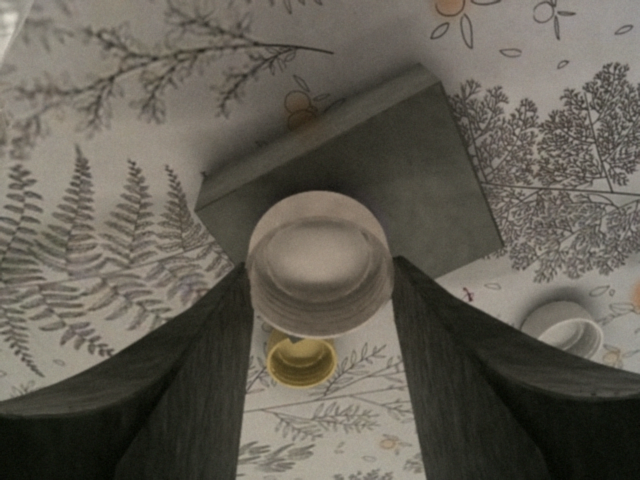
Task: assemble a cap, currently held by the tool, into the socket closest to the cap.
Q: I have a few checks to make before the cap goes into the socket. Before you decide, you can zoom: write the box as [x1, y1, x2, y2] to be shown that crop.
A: [120, 90, 440, 410]
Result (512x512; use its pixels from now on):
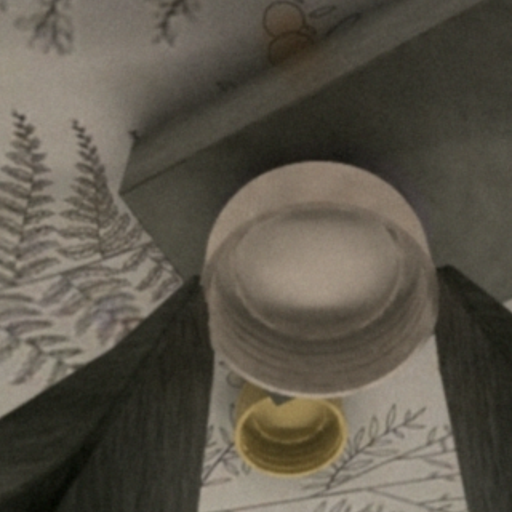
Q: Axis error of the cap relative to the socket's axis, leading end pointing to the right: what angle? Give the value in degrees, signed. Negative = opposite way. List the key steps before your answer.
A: Leading end at x=317, y=255
10 mm back along its center line: x=318, y=286
If it were straight, that would be at x=321, y=285
The difference has a component of 3.2 px to the left
At about 5.75 px/mm, that's 3.2 / 5.75 = 0.6 mm
Its rear end leans asin(0.6 / 10) = 3° that way, so its leading end points to the right
Answer: 3
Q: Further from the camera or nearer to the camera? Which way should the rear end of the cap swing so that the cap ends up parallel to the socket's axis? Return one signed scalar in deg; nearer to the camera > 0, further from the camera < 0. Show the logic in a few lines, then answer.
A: Leading end at x=317, y=255
10 mm back along its center line: x=318, y=286
If it were straight, that would be at x=321, y=285
The difference has a component of 0.4 px further from the camera
At about 4.8 px/mm, that's 0.4 / 4.8 = 0.1 mm
Its rear end leans asin(0.1 / 10) = 1° that way, so its leading end points nearer to the camera
Answer: 1
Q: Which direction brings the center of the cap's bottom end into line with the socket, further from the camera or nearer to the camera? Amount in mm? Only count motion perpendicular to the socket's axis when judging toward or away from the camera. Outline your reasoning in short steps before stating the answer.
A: Leading end at x=317, y=255, socket at x=322, y=244
Gap along the axis ≈ 21.0 mm
Pushed straight in, it lands at x=309, y=202
Its miss has a component of 42.6 px nearer to the camera
Scale that way ≈ 4.16 px/mm
Offset = 42.6 / 4.16 = 10.2 mm
Answer: further, 10.2 mm
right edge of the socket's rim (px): x=417, y=229
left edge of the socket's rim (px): x=227, y=258
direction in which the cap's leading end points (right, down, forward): [-0.02, -0.52, 0.86]
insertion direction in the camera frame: [-0.08, -0.50, 0.86]
